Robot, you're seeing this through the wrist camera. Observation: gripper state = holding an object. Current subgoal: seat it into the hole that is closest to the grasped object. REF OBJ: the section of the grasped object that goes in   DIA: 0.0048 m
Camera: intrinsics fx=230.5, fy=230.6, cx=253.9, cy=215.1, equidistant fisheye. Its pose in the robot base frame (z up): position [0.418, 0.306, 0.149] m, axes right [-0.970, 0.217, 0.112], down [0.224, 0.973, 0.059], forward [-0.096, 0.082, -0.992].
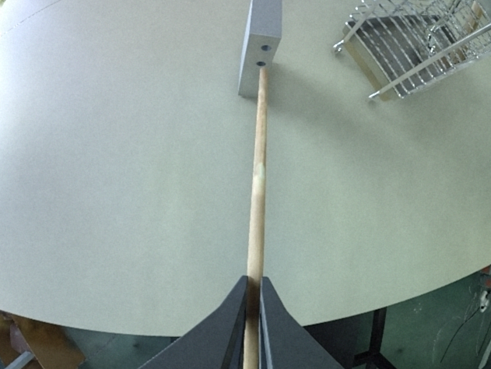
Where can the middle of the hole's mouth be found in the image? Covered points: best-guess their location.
(261,63)
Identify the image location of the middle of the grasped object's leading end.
(263,69)
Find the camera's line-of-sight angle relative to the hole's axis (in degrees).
55
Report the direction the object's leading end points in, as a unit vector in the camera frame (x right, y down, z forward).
[0.04, -1.00, 0.05]
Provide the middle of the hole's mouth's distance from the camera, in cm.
14.7 cm
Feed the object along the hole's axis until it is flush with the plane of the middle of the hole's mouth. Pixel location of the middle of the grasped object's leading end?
(264,62)
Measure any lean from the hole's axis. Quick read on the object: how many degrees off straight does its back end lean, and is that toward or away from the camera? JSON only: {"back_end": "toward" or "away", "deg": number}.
{"back_end": "toward", "deg": 6}
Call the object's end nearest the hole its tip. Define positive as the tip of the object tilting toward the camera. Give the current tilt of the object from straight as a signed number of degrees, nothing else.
-6
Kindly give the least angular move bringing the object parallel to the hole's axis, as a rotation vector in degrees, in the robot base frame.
[-6, 2, 0]
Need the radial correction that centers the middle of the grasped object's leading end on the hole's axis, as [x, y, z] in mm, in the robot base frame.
[1.6, -0.4, -2.3]
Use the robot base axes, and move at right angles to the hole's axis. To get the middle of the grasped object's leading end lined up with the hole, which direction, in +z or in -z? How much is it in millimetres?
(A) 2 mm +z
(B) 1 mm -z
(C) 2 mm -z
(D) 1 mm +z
C
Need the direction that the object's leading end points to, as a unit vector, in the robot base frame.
[-0.27, -0.96, -0.10]
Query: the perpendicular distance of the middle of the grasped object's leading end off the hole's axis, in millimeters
3
